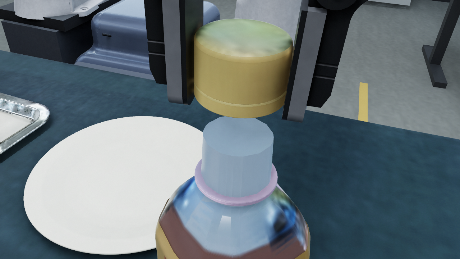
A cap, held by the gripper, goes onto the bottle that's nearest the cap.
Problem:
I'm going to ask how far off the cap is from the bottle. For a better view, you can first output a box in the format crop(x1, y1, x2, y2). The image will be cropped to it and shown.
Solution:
crop(110, 0, 350, 240)
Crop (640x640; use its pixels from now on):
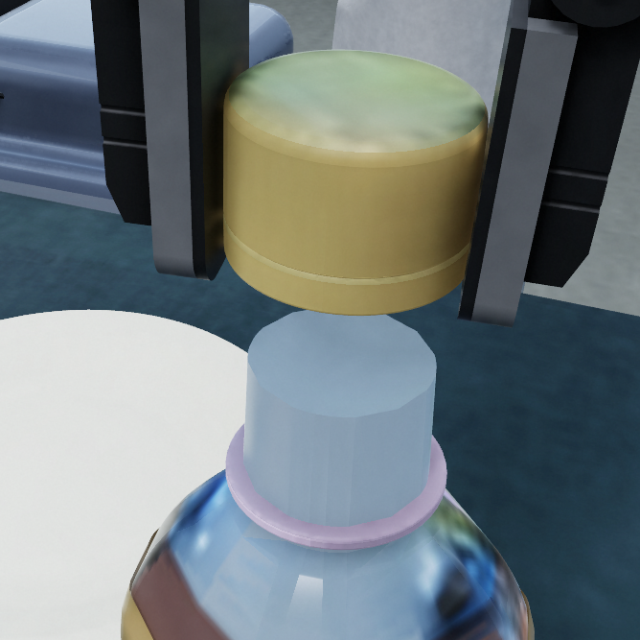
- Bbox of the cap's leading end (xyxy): [224, 190, 470, 317]
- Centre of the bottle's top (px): (342, 357)
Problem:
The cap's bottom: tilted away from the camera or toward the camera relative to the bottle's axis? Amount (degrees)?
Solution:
Away, 1.0 degrees
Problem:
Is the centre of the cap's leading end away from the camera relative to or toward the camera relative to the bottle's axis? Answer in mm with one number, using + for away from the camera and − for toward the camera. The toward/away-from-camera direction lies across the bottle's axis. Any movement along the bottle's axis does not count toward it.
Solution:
-2
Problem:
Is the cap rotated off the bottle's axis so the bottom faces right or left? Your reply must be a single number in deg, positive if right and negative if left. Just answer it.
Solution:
-0.5
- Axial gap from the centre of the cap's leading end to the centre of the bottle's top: 19 mm
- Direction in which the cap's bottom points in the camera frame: [-0.05, 0.81, 0.59]
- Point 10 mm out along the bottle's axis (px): (346, 298)
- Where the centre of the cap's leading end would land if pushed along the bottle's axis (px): (339, 366)
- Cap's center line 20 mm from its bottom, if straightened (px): (356, 100)
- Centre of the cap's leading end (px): (347, 247)
